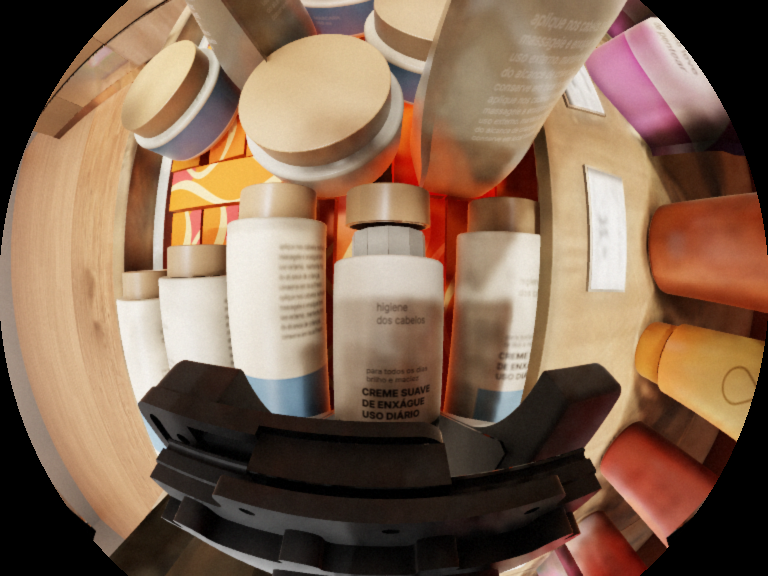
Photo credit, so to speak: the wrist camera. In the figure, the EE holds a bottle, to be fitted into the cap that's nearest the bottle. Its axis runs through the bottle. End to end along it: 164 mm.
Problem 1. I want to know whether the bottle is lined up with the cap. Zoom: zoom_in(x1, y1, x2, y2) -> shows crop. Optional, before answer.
zoom_in(280, 160, 600, 480)
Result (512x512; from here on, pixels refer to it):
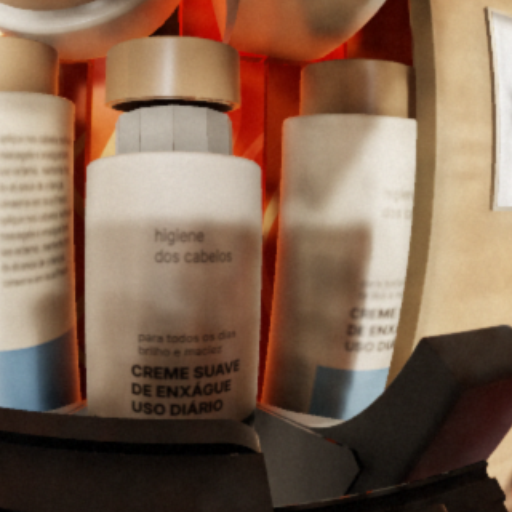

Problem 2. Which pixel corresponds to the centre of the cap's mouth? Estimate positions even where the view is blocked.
(172, 108)

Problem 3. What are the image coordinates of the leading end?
(173, 122)

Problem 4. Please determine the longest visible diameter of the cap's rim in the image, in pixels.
121

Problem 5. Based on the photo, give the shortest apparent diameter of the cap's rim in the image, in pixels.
15

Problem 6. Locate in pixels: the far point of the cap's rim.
(172, 114)

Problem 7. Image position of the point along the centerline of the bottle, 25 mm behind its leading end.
(173, 195)

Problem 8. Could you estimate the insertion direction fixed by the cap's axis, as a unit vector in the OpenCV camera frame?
[0.01, -0.99, -0.10]

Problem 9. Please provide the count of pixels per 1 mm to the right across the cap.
3.0

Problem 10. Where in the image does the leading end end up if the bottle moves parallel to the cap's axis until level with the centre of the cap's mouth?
(173, 109)

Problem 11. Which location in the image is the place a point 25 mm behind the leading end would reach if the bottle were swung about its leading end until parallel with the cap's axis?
(173, 195)

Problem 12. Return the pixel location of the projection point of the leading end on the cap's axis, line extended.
(172, 121)

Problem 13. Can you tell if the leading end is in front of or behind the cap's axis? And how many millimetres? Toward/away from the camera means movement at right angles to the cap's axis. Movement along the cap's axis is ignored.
Can't tell exactly from this view: somewhere between 6 mm in front and 13 mm behind. A closer look or another angle would help.

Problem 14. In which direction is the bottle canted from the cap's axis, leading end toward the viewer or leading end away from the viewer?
away

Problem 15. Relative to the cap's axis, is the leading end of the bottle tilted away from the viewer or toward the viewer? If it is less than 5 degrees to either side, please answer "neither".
away
